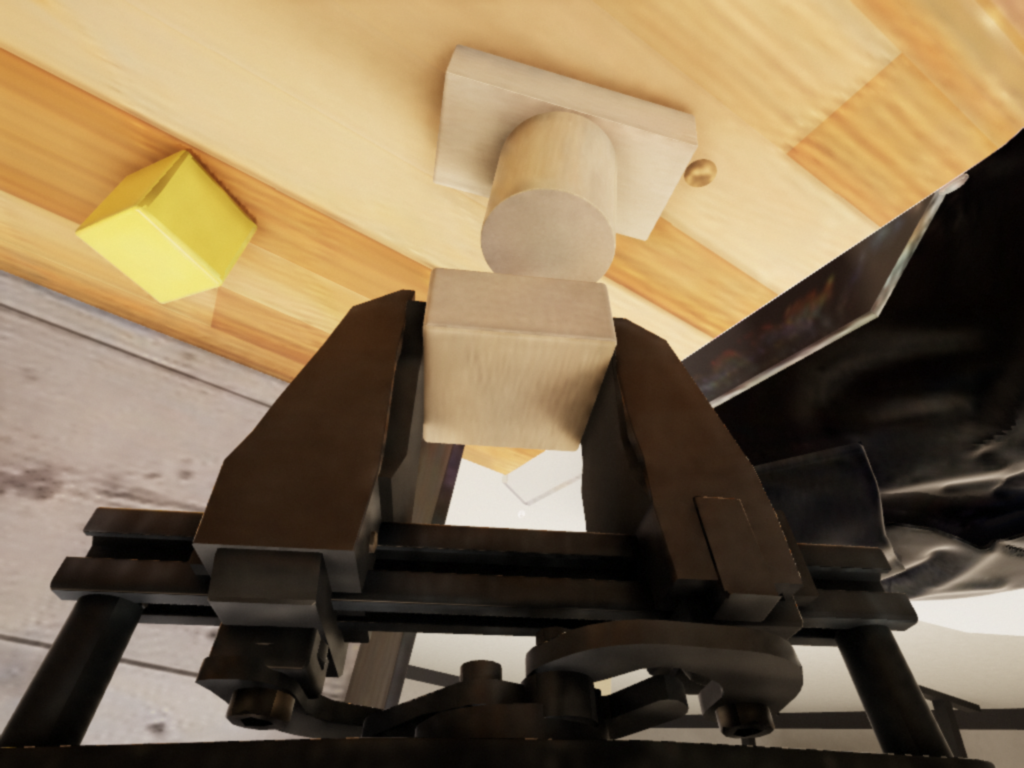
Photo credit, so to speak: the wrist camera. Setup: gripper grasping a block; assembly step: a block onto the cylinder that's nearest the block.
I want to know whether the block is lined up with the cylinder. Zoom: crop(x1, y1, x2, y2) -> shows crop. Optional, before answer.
crop(410, 130, 720, 440)
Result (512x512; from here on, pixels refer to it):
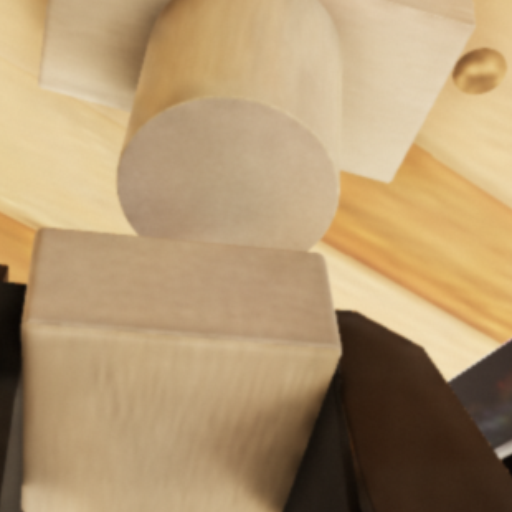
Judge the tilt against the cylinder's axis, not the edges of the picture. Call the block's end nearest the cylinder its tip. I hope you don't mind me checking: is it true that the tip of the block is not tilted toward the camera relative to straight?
Yes
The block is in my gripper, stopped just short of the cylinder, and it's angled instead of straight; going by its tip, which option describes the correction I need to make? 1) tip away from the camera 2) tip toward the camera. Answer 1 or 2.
2
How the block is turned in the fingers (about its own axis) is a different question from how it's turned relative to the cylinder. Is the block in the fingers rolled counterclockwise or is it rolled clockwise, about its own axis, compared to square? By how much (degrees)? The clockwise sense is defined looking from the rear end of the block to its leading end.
0.0°
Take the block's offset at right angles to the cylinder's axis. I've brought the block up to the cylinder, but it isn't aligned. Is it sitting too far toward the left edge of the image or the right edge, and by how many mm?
The left edge, 4.5 mm
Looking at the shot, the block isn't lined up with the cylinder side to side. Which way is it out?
Left
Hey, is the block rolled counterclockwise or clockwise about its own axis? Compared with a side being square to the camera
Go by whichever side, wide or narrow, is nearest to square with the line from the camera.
Clockwise
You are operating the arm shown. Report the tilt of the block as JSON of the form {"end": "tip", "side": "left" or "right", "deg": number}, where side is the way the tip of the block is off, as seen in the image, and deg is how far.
{"end": "tip", "side": "left", "deg": 7.1}
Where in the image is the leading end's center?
(165, 345)
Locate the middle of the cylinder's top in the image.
(225, 195)
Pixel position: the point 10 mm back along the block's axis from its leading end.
(166, 410)
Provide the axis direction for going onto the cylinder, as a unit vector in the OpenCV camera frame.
[0.13, -0.80, 0.59]
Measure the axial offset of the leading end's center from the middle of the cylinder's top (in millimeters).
26.8 mm
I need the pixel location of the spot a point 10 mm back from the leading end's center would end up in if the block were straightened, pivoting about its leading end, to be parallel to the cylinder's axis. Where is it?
(153, 414)
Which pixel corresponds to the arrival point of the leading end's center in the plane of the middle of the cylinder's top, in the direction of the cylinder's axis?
(191, 192)
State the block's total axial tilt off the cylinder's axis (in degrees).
9.2°
